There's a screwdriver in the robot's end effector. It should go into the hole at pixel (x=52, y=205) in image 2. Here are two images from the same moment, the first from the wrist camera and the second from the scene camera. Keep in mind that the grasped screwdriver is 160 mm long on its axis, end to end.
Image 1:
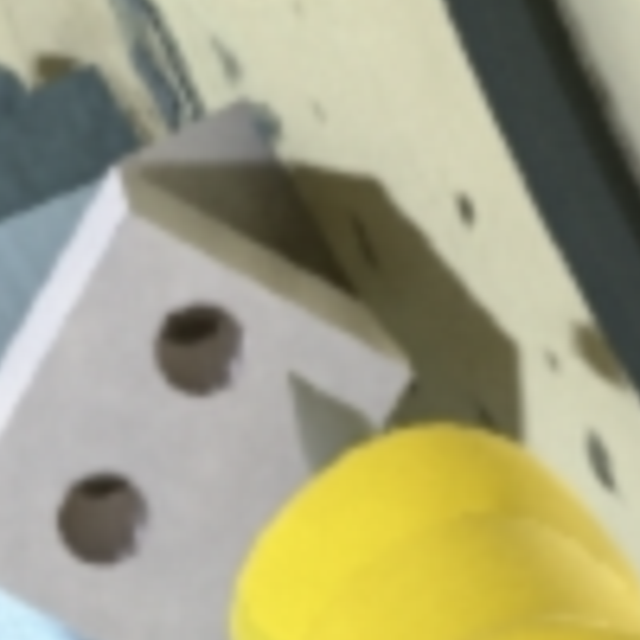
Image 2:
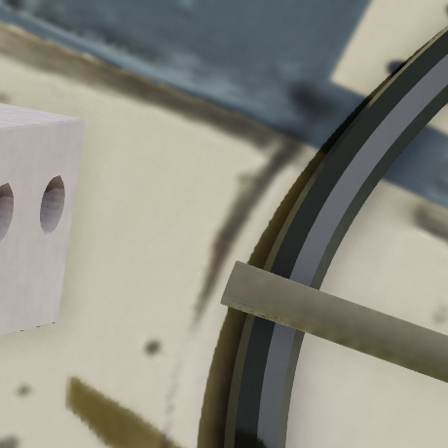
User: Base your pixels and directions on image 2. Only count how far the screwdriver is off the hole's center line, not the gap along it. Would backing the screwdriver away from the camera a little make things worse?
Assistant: Yes

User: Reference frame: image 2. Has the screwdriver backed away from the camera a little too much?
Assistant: Yes

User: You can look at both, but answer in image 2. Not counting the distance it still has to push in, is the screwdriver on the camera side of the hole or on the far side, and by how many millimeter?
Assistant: On the far side, 5 mm.

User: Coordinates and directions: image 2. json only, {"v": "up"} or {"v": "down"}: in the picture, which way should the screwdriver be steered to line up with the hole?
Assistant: {"v": "up"}

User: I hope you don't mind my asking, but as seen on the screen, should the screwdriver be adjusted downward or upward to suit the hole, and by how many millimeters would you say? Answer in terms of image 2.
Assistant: Upward, 6 mm

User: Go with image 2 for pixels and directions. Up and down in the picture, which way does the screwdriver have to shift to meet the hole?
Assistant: Up

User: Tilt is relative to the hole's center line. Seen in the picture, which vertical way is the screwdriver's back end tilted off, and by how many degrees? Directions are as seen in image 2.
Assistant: Down, 7°

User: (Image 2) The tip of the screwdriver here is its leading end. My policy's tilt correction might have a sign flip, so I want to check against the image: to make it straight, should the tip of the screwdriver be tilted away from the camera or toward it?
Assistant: The tip should be tilted toward the camera.

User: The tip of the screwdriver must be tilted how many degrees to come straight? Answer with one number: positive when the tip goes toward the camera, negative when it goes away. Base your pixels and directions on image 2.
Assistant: +4°
